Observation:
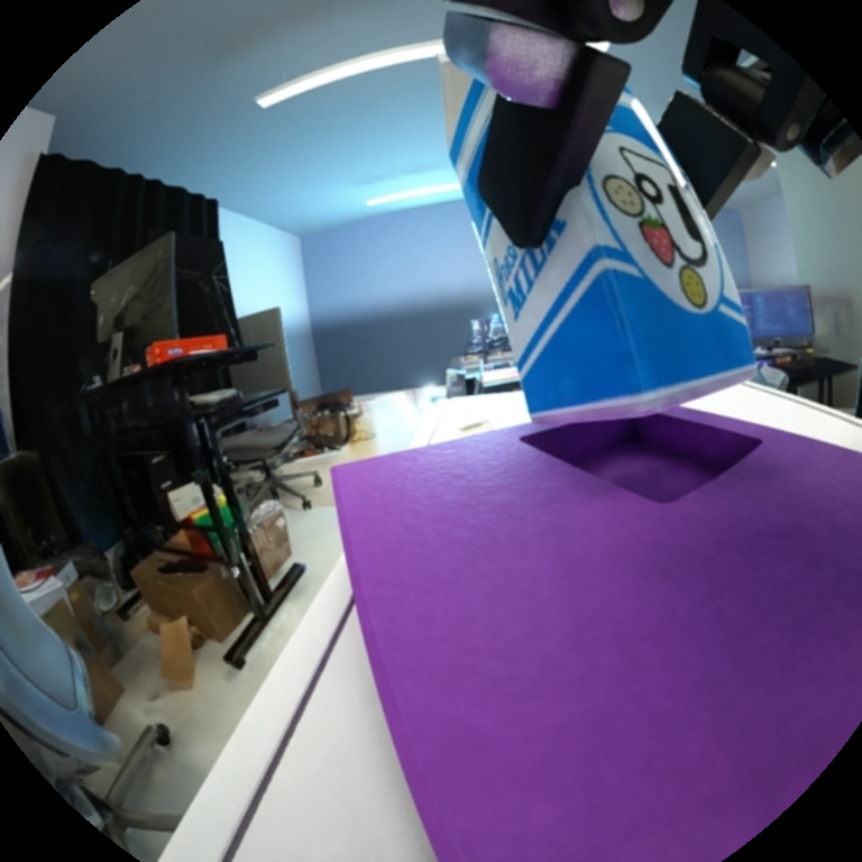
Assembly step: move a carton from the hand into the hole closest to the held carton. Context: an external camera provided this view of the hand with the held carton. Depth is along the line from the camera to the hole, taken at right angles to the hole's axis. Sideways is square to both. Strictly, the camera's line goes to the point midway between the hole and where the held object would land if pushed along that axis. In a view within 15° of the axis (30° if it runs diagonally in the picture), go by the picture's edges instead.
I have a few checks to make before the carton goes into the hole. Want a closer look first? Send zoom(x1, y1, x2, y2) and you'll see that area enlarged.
zoom(320, 50, 850, 580)
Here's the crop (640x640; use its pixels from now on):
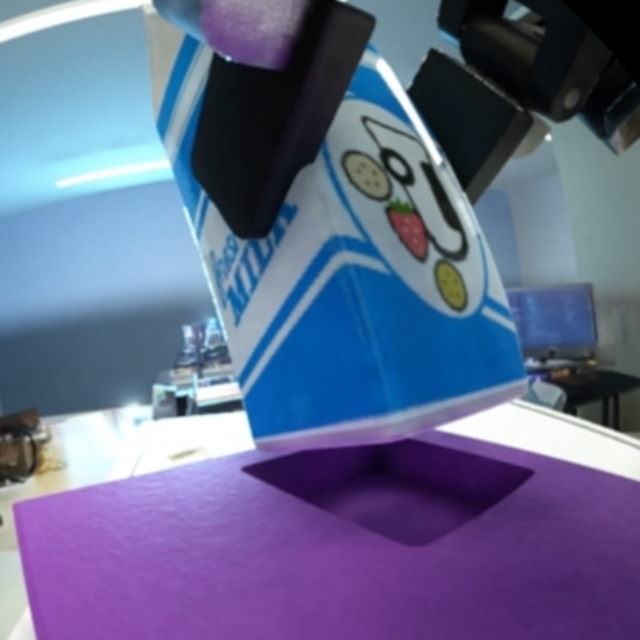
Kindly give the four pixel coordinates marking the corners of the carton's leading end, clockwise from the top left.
[252, 455], [390, 417], [532, 395], [394, 444]
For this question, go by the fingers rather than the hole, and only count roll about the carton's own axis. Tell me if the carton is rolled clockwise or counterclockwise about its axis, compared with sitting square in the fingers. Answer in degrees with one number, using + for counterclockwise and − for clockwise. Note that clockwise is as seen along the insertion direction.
-1
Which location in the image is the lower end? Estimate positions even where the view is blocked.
[392, 426]
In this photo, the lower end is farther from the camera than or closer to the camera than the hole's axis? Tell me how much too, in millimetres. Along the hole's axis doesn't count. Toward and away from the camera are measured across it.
0.2 mm farther
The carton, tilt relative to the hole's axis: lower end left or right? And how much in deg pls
13° right
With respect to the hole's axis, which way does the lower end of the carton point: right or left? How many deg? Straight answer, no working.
13° right
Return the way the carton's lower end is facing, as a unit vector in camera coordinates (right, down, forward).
[0.23, 0.97, 0.02]
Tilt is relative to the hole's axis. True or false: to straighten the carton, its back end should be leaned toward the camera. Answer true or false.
true
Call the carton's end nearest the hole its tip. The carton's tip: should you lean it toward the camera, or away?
away
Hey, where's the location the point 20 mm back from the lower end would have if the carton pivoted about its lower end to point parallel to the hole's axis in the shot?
[387, 307]
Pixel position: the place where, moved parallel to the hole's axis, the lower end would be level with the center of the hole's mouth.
[390, 470]
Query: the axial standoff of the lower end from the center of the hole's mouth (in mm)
7.8
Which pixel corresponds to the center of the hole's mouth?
[391, 470]
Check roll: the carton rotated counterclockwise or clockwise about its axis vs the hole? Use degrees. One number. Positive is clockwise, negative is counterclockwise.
5
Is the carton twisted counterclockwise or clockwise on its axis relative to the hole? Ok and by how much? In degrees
5° clockwise
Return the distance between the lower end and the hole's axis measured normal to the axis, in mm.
0.3
